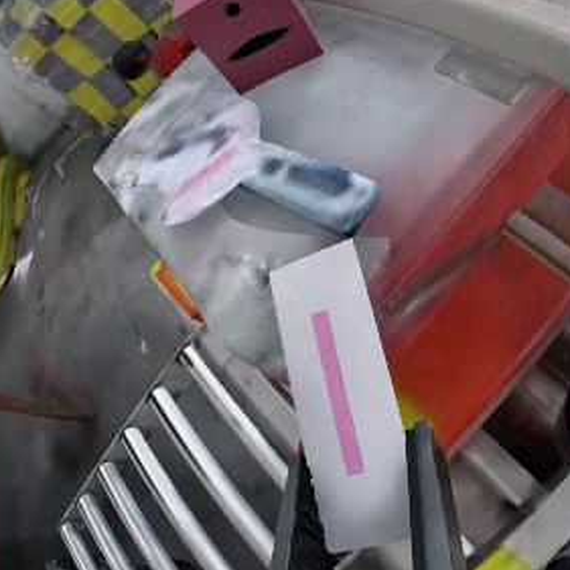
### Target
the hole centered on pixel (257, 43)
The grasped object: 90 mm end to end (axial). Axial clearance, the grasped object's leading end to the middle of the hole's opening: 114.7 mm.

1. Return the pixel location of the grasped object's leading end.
[309, 255]

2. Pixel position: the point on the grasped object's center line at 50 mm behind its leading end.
[344, 408]

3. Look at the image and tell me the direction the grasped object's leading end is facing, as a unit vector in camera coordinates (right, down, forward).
[-0.22, -0.93, 0.29]

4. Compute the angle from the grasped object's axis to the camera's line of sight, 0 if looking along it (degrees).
61°

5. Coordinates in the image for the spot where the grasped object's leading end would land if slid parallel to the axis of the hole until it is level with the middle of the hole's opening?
[261, 58]

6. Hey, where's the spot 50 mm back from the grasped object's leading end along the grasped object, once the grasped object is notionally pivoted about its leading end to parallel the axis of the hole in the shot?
[346, 407]

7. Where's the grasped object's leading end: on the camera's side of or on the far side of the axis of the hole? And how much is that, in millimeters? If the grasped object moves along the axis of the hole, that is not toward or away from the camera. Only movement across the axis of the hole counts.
Far side, 9.2 mm

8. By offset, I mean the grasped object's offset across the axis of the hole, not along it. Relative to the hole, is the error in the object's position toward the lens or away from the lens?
Away from the lens

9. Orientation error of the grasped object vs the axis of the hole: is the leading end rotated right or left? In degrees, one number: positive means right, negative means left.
+1

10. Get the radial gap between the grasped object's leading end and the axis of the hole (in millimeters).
9.2 mm
